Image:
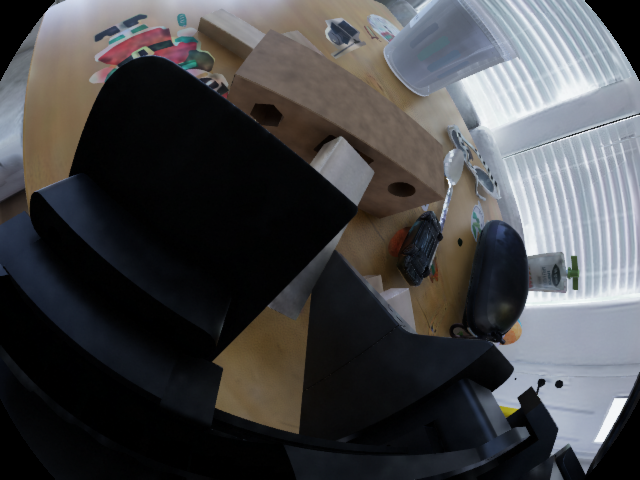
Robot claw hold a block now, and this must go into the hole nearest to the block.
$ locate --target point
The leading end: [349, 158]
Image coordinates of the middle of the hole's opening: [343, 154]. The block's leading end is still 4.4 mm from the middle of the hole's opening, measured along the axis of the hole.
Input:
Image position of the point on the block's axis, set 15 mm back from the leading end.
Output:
[335, 181]
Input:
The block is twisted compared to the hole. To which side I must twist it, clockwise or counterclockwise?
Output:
Counterclockwise
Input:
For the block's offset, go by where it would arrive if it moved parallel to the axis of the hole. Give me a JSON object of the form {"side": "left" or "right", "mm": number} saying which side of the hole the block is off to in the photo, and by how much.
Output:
{"side": "right", "mm": 3.0}
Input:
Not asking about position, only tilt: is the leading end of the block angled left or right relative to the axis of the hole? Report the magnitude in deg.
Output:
Right, 16°
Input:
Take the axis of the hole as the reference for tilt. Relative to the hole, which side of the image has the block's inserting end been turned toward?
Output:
Right
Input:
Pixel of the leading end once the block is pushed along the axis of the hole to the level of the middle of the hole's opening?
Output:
[350, 151]
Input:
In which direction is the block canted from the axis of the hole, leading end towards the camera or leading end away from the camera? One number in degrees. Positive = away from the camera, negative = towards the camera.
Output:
2
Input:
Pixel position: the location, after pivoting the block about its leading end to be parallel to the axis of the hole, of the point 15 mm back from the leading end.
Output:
[344, 184]
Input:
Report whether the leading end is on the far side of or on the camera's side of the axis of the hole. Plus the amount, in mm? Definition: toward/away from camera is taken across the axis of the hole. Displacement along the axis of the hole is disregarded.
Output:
Camera's side, 4.2 mm
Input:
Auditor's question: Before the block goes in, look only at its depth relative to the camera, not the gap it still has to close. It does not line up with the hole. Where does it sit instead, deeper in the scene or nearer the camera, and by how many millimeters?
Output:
Nearer the camera, 4.2 mm
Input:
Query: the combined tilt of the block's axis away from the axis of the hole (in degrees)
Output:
16°
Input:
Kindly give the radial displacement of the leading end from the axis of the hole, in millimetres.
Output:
5.2 mm
